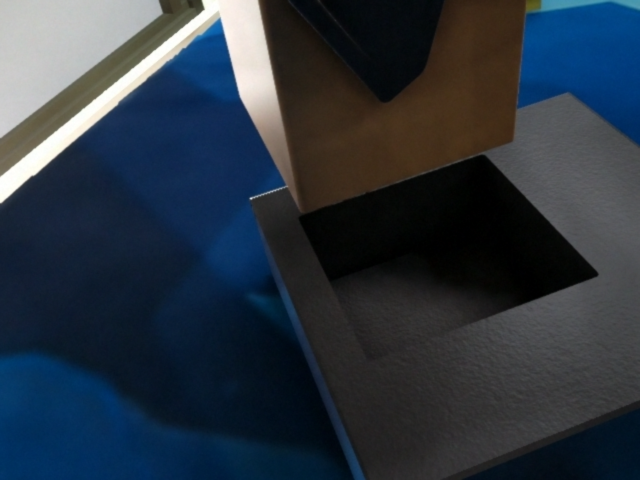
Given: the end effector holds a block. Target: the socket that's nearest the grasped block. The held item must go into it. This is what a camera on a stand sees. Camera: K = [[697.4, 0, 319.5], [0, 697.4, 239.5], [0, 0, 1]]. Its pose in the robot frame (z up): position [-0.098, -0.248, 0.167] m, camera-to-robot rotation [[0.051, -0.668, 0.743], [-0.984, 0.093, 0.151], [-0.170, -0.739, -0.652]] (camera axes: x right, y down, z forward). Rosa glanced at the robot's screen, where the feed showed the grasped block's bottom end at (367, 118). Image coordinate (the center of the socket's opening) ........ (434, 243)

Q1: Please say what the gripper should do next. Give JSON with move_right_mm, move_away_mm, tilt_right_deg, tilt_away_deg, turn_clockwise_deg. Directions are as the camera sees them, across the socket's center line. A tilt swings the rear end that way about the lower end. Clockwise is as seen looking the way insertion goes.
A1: {"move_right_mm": 14.4, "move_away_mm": -26.6, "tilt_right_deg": -3, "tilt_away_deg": 4, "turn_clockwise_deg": 2}
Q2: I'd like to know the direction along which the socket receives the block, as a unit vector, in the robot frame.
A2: [0.00, 0.00, -1.00]
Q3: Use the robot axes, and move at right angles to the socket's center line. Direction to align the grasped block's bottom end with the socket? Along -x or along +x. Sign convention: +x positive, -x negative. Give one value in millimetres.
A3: -26.0
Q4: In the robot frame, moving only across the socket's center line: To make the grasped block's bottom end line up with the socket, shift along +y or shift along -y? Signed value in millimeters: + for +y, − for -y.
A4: -15.4
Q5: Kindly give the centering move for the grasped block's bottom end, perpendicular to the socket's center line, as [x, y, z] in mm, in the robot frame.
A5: [-26.0, -15.4, 0.0]
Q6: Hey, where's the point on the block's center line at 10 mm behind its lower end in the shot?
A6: (364, 88)
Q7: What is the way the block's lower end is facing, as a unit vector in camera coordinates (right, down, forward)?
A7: [0.12, 0.69, 0.71]
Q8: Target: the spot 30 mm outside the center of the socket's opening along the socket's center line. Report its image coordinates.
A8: (426, 155)
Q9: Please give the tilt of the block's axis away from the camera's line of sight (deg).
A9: 54°
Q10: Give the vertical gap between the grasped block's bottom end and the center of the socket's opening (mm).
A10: 26.4 mm
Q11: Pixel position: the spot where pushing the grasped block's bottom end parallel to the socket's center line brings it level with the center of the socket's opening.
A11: (377, 191)
